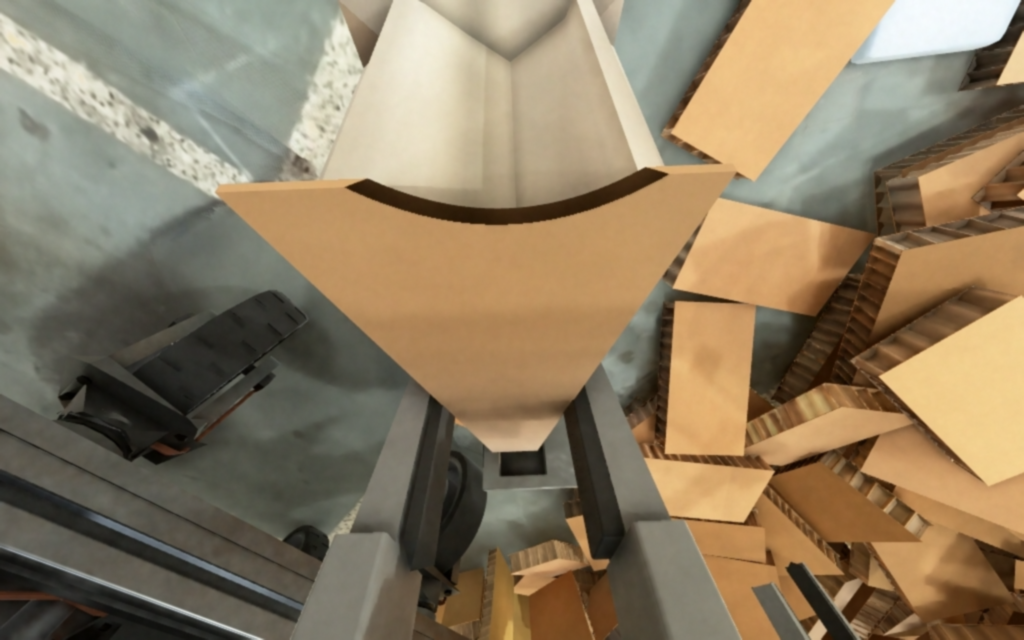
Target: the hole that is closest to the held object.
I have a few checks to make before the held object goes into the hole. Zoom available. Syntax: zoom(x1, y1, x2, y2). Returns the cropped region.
zoom(410, 300, 600, 490)
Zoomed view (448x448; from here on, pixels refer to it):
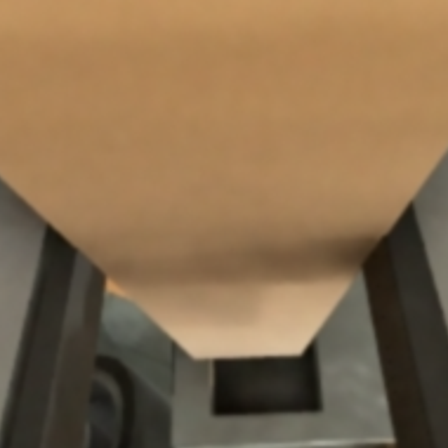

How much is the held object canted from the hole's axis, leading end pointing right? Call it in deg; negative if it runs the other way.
-0.2

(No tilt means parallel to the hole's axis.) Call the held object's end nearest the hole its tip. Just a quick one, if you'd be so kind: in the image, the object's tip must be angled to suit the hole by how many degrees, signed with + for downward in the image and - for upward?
+4.4°

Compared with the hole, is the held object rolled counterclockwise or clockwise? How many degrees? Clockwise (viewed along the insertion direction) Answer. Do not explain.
0.2° clockwise

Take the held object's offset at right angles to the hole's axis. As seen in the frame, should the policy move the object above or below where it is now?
Below

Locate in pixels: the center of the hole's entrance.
(263, 352)

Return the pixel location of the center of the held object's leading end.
(245, 301)

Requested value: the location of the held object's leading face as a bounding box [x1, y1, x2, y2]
[194, 247, 300, 359]

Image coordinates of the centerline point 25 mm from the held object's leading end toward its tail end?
(244, 284)

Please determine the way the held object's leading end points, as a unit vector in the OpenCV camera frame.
[0.02, 0.47, 0.88]

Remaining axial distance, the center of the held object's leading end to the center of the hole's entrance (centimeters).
Hard to tell when looking along the axis: roughly 0 to 1.5 cm. A side view would settle it.

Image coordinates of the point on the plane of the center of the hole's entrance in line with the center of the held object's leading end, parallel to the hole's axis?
(245, 302)
